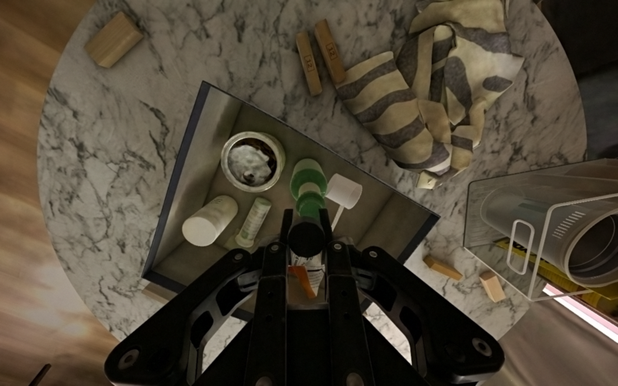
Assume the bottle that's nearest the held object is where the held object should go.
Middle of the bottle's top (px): (311, 213)
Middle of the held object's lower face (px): (306, 232)
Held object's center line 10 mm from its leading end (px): (306, 237)
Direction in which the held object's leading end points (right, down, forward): [-0.01, -0.13, 0.99]
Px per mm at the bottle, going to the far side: 1.1
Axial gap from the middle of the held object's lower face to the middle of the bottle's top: 37 mm
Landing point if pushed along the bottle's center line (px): (305, 210)
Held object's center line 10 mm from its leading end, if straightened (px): (306, 240)

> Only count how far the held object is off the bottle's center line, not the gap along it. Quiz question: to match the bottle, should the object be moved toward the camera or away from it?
Away from it

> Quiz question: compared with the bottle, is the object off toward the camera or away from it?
Toward it

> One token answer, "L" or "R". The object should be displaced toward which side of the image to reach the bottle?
R

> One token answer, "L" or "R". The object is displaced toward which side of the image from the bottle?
L

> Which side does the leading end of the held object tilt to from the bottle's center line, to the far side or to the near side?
Far side
